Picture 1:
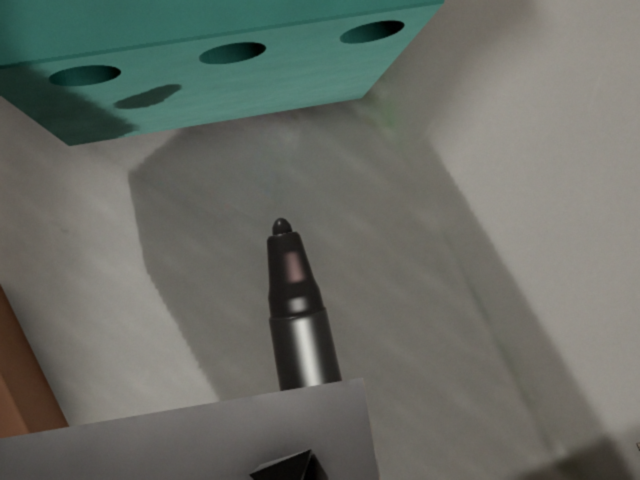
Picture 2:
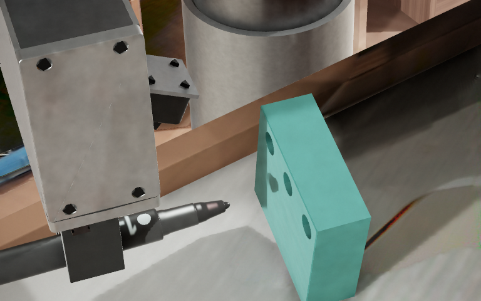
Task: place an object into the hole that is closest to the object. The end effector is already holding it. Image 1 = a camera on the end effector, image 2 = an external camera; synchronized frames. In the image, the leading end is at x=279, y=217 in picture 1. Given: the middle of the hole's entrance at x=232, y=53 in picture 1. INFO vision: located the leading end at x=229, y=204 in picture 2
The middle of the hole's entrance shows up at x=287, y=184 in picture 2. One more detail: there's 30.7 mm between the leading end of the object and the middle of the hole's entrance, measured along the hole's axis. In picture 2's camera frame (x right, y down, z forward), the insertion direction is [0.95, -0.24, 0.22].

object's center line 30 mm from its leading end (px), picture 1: x=310, y=379
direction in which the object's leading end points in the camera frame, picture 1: [-0.18, -0.98, -0.03]
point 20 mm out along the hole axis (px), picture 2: x=249, y=194
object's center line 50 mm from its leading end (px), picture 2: x=129, y=231
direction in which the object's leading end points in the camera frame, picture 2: [0.95, -0.25, 0.19]
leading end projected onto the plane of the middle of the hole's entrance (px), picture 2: x=289, y=188
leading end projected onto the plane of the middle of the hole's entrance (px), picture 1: x=247, y=51
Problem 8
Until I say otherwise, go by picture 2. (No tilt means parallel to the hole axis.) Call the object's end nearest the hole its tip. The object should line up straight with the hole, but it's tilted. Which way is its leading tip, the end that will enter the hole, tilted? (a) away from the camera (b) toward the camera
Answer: b
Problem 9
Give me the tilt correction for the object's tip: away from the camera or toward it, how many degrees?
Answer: Away from the camera, 2°
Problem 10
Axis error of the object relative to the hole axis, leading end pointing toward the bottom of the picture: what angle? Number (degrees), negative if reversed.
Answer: -1
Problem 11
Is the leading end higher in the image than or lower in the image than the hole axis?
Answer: lower
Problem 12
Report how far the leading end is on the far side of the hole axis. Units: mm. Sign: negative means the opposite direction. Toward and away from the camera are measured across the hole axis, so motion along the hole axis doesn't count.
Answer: -1.6
